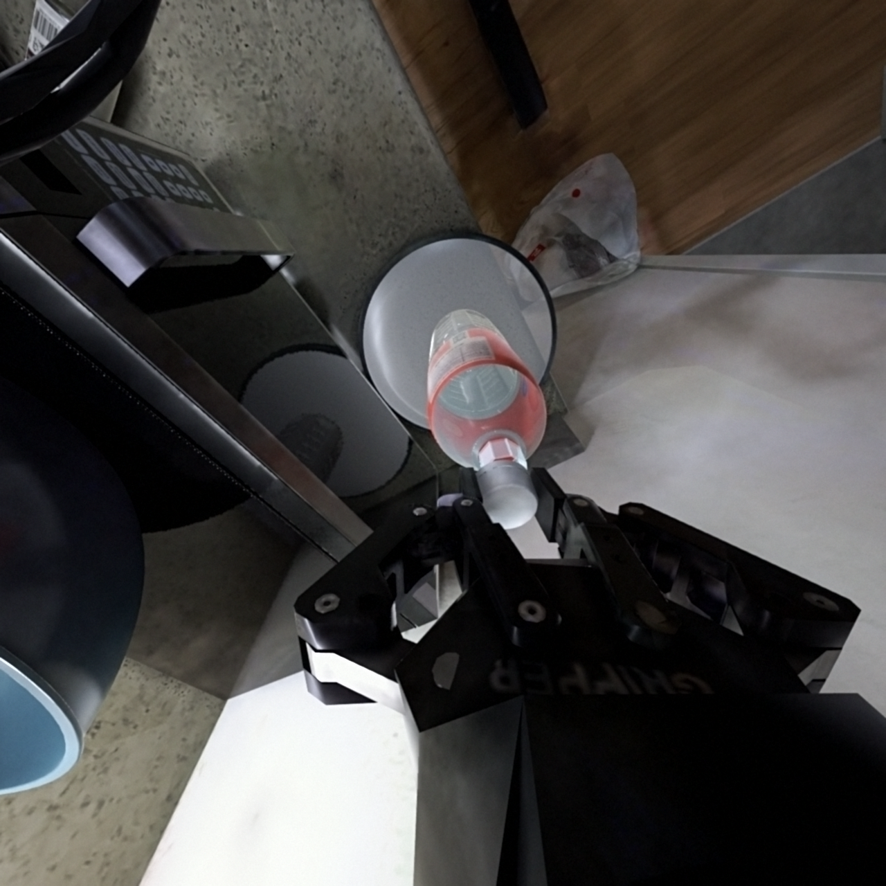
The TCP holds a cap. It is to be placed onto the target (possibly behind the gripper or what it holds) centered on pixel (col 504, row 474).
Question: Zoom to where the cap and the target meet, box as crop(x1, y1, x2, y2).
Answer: crop(440, 430, 540, 530)
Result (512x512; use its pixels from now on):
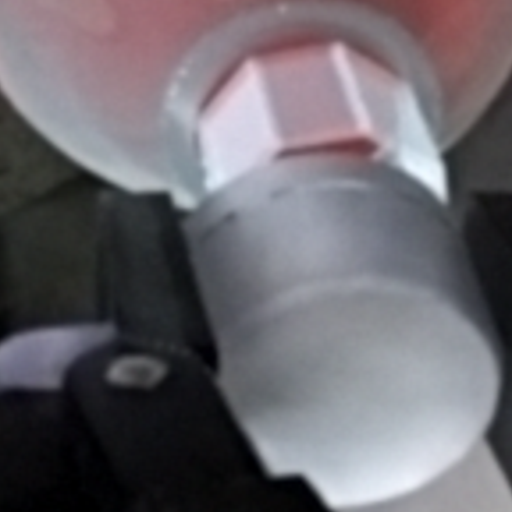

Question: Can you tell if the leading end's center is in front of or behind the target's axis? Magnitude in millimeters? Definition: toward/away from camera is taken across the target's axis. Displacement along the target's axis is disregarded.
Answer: Behind, 2.3 mm

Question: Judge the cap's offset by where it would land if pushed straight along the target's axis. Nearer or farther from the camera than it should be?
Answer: farther

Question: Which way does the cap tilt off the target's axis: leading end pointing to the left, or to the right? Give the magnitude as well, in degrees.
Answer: Left, 0.1°

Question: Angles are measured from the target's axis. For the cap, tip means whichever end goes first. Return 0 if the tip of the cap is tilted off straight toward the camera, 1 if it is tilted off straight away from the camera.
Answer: 0

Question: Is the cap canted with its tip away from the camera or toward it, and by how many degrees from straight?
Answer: Tip toward the camera, 2.6°
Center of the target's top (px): (331, 225)
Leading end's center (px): (311, 269)
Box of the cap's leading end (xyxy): [163, 150, 459, 377]
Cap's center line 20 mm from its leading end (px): (348, 405)
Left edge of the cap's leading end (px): (168, 305)
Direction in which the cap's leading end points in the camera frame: [-0.02, -0.54, 0.84]
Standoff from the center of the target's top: 3.5 mm
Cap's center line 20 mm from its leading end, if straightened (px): (346, 398)
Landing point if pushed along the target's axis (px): (305, 249)
